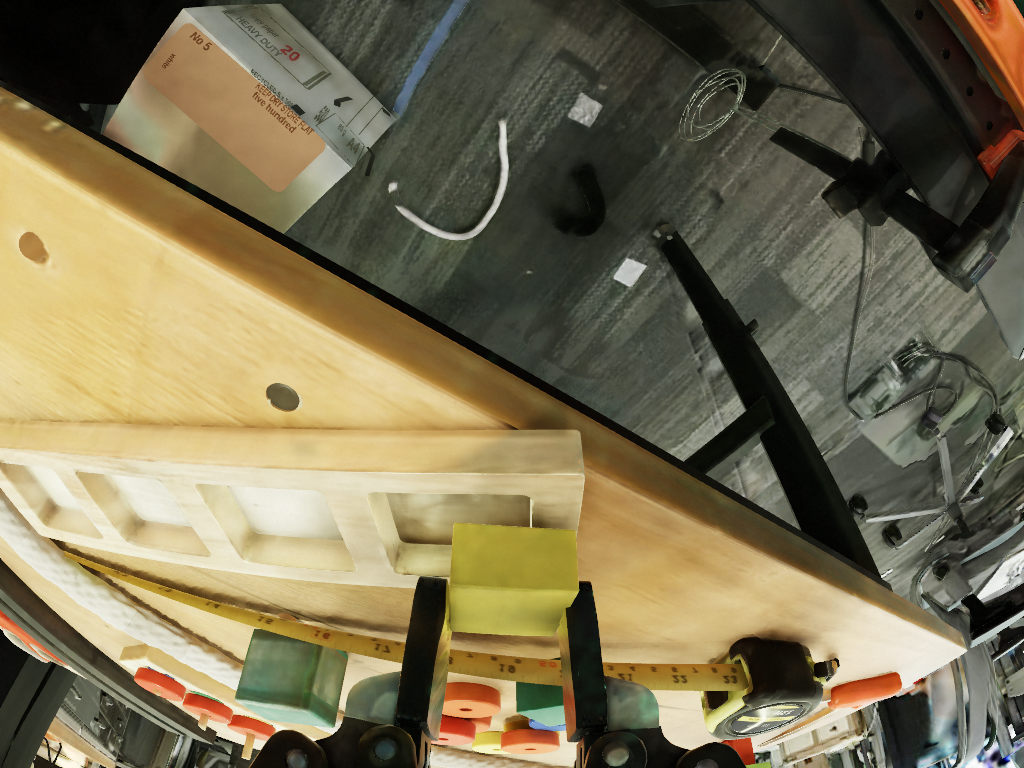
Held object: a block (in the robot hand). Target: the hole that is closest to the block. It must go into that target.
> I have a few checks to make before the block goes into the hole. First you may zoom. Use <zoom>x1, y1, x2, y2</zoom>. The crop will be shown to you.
<zoom>250, 300, 680, 730</zoom>
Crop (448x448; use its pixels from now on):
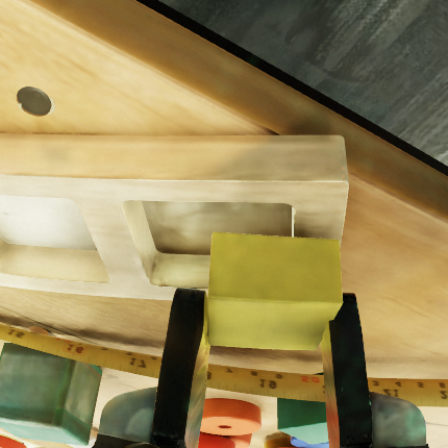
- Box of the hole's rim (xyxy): [120, 198, 294, 289]
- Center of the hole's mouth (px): (213, 249)
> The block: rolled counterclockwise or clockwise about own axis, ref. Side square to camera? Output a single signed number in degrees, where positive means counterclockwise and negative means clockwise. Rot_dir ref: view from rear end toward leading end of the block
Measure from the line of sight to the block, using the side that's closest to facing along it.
-5
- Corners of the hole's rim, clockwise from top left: (120, 198), (294, 200), (292, 289), (150, 286)
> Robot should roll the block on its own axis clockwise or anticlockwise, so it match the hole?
anticlockwise
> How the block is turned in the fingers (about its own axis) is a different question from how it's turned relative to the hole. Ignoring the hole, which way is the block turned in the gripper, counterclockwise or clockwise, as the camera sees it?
It's turned clockwise in the gripper.
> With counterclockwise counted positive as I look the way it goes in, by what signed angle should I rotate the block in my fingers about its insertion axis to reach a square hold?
6°
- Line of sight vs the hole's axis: 56 deg
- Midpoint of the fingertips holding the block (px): (266, 302)
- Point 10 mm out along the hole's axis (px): (210, 284)
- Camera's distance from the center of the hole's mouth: 13.8 cm
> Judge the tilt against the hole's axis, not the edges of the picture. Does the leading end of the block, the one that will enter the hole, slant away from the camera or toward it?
toward
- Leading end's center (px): (269, 267)
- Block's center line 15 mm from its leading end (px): (268, 324)
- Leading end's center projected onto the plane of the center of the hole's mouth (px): (269, 251)
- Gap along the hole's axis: 5 mm
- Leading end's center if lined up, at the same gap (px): (212, 265)
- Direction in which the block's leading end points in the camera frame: [0.01, -0.70, 0.71]
